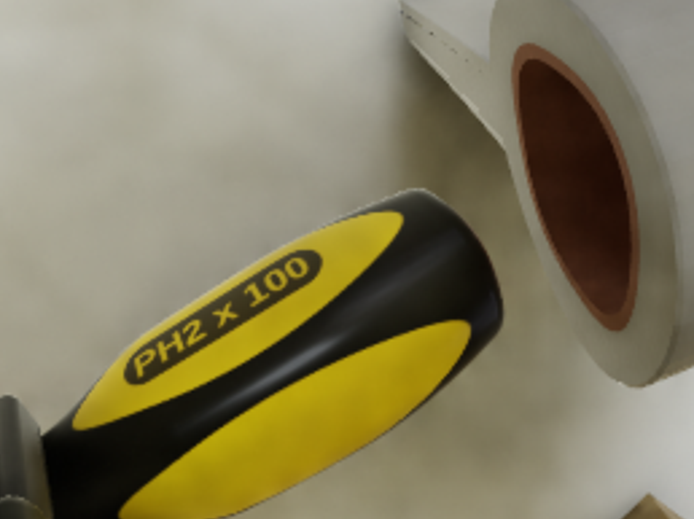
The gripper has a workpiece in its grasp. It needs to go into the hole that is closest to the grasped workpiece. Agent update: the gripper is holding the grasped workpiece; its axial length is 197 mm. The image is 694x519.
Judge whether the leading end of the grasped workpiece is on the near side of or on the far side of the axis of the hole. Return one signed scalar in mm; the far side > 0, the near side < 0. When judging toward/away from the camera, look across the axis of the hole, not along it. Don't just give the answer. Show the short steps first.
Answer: Leading end at (471, 249), hole at (571, 186)
Gap along the axis ≈ 13.8 mm
Pushed straight in, it lands at (557, 219)
Its miss has a component of 23.7 px to the far side
Scale that way ≈ 2.4 px/mm
Offset = 23.7 / 2.4 = 9.9 mm
So: 9.9

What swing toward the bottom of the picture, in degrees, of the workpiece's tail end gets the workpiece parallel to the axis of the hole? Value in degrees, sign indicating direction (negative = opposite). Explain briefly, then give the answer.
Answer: Leading end at (471, 249)
50 mm back along its center line: (165, 437)
If it were straight, that would be at (138, 352)
The difference has a component of 86.9 px toward the bottom of the picture
At about 6.93 px/mm, that's 86.9 / 6.93 = 12.5 mm
Its tail end leans asin(12.5 / 50) = 14° that way, so its leading end points toward the top of the picture
So: -14

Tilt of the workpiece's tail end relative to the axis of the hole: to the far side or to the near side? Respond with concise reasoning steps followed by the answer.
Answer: If it were straight, the workpiece would be seen about 78° from end-on
It's seen about 74° from end-on
Its tail end leans 78 - 74 = 4° to the near side, so its leading end points to the far side
So: Near side
